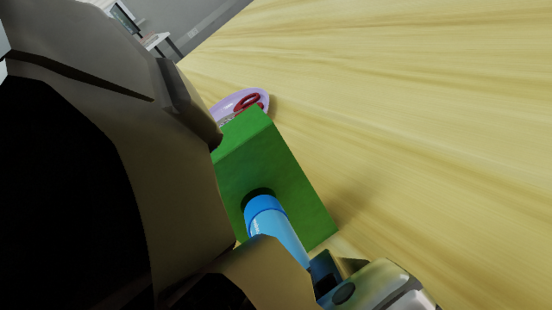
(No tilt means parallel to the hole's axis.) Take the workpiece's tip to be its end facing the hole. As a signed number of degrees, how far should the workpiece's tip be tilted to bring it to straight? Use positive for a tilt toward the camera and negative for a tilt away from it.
+18°
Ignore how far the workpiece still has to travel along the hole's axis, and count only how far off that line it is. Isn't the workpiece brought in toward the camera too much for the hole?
Yes
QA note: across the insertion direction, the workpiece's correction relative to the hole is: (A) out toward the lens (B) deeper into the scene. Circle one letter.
B
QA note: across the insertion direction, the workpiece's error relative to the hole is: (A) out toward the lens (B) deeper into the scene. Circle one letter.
A
